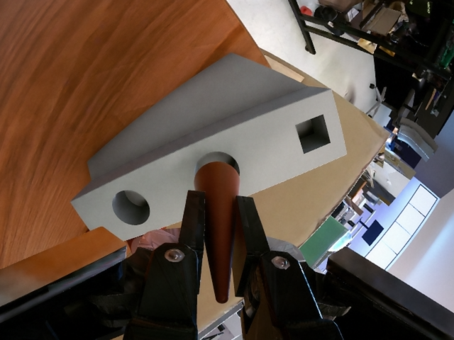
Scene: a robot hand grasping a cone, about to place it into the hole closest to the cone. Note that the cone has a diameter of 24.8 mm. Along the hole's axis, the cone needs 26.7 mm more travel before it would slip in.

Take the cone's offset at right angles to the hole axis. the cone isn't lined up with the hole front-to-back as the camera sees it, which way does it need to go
back, away from the camera
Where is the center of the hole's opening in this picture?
(216, 173)
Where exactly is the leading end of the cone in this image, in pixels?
(217, 183)
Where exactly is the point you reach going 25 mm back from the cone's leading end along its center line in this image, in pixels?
(218, 206)
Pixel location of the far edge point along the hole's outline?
(217, 193)
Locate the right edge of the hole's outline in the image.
(239, 172)
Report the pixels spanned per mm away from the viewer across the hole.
1.4
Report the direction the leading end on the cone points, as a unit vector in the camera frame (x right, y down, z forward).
[-0.05, -0.35, 0.93]
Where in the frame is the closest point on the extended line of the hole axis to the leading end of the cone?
(217, 192)
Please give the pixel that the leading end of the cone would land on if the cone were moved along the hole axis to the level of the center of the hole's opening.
(216, 165)
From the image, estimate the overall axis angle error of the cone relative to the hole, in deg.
1
